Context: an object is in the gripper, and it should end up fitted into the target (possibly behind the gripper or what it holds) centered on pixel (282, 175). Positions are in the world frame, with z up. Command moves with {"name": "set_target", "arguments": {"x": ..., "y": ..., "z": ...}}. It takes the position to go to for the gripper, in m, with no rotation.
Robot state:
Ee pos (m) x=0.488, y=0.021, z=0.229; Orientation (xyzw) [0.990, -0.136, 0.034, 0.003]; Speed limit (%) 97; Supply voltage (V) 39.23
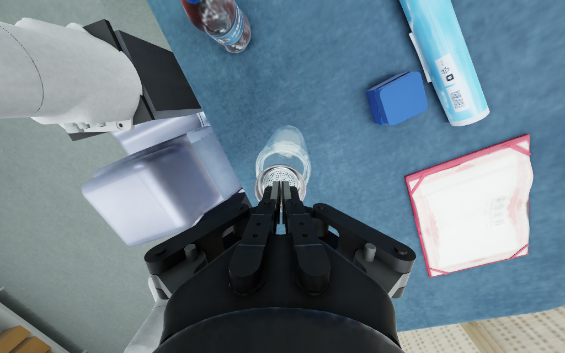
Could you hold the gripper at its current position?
{"name": "set_target", "arguments": {"x": 0.488, "y": 0.021, "z": 0.229}}
